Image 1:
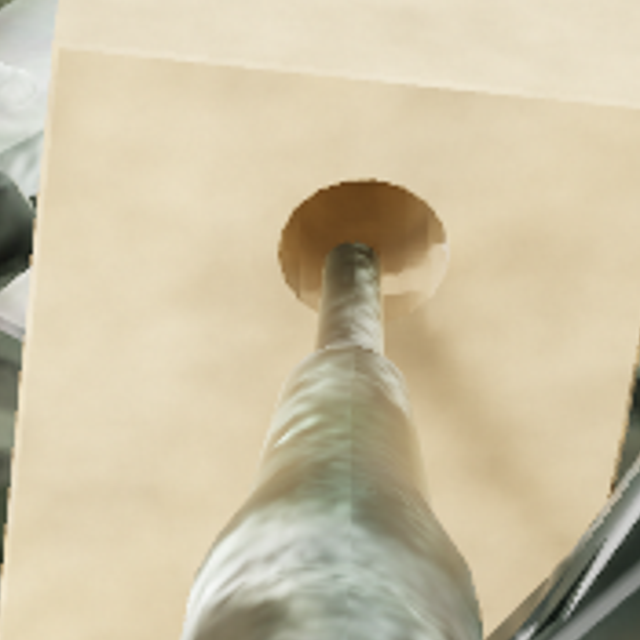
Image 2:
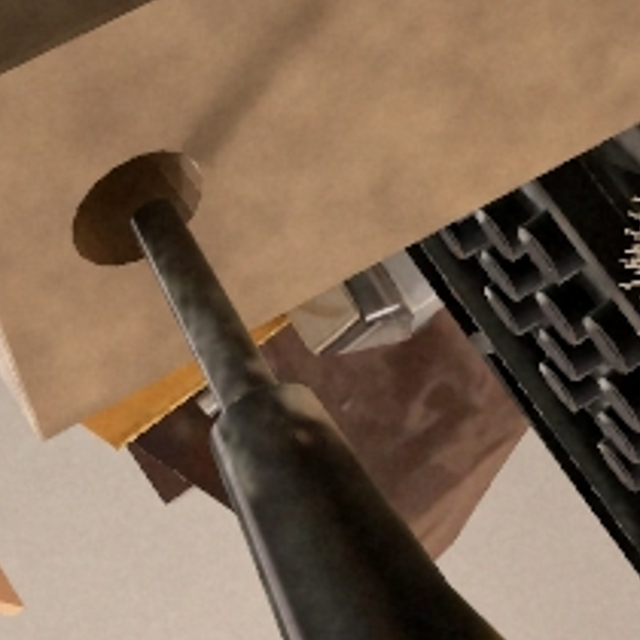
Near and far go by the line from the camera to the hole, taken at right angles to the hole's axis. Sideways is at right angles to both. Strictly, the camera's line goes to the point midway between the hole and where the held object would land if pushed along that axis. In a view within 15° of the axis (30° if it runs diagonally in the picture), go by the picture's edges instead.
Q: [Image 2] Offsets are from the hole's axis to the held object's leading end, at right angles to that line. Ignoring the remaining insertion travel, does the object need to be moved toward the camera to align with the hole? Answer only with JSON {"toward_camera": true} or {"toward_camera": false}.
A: {"toward_camera": true}

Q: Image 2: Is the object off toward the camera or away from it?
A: away

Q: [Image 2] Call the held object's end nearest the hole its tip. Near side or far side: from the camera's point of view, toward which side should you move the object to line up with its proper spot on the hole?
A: Near side

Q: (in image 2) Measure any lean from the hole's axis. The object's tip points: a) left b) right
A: b

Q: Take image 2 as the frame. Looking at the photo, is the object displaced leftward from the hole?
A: No

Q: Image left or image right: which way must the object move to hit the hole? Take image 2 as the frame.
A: Image left

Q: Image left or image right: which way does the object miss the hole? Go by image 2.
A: Image right
